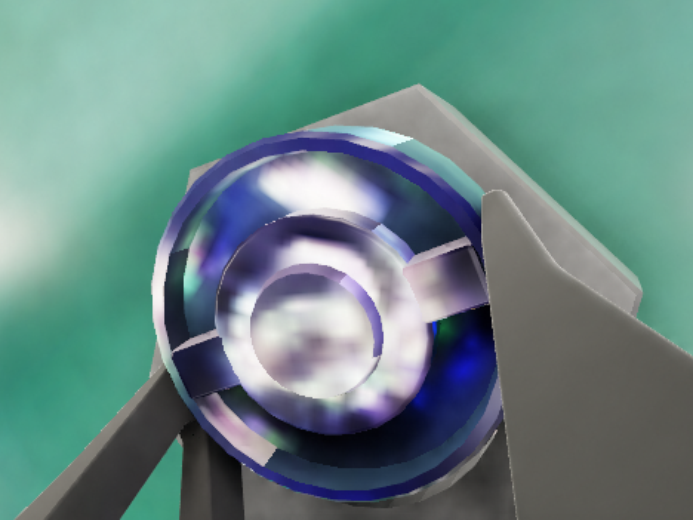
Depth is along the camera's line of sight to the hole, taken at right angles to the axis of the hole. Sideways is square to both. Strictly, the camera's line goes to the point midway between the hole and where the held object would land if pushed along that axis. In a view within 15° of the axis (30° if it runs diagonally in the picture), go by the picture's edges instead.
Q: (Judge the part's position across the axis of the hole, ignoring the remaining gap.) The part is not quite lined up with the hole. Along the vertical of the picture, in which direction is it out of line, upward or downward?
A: Upward
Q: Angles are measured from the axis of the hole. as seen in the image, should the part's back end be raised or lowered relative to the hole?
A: it should be raised.
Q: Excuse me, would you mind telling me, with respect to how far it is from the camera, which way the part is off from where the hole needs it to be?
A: Too near the camera
